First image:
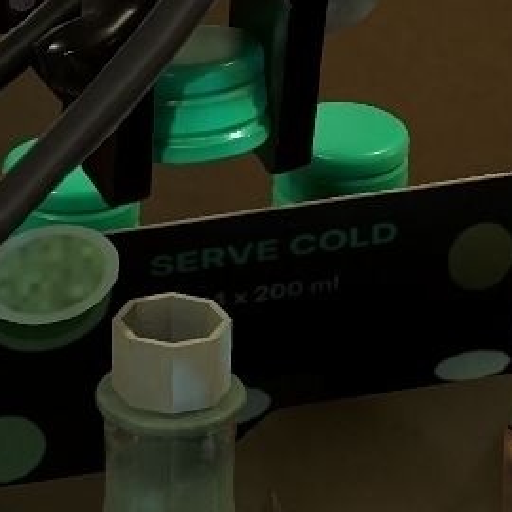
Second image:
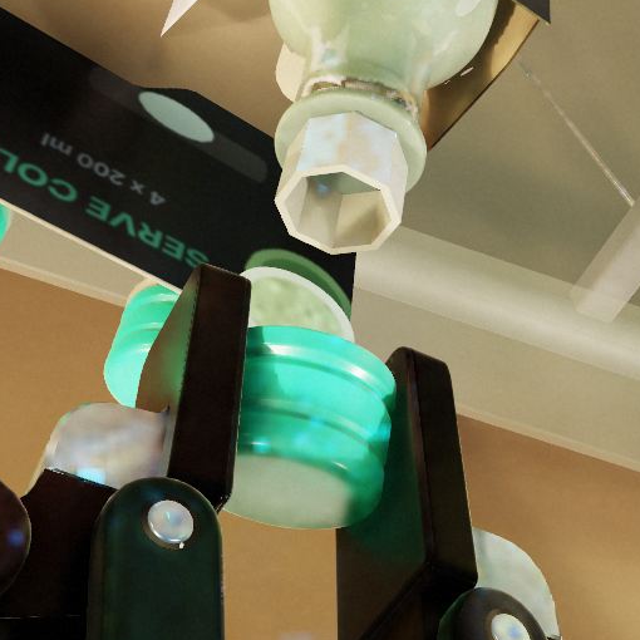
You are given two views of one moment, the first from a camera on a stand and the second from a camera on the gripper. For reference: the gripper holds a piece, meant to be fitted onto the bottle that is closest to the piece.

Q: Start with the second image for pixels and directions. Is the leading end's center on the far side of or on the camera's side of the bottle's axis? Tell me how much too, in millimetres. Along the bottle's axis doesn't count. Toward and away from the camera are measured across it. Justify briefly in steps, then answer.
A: The second image: leading end at (302, 374), bottle at (337, 211)
The first image: leading end at (195, 139), bottle at (172, 319)
Let g be the gap along the axis, d the offset away from the second image's camera, and s the offset to the right in the second image
s ≈ -0.4 mm
In the second image it looks 22.5 mm out along the axis: 0.71 g + 0.71 d = 22.5
In the first image it looks 3.3 mm across the axis (right is positive): -0.69 d - 0.72 s = 3.3
Solving: g = 36.1 mm, d = -4.4 mm
So: 4.4 mm to the camera's side

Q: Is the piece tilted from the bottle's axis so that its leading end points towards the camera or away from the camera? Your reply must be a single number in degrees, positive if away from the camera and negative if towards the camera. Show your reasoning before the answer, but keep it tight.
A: If it were straight, the piece would be seen about 54° from end-on
It's seen about 63° from end-on
Its tail end leans 63 - 54 = 9° away from the camera, so its leading end points towards the camera
So: -9

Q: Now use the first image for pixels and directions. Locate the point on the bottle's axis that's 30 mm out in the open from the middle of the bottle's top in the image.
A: (174, 164)

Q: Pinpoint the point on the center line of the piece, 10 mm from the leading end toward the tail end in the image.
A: (189, 83)

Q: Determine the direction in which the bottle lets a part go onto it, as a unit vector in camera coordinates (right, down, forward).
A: [-0.05, 0.89, 0.44]

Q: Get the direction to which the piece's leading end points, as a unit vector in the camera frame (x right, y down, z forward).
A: [0.07, 0.94, 0.35]

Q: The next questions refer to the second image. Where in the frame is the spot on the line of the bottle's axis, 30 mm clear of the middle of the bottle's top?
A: (308, 358)

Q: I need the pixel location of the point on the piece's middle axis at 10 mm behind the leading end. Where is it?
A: (288, 443)

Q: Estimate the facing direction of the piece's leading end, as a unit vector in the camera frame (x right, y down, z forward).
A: [0.15, -0.76, 0.63]

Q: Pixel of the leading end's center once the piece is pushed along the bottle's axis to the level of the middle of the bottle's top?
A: (339, 191)

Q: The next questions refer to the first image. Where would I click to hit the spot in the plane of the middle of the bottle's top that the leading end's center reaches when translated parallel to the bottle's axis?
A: (191, 327)
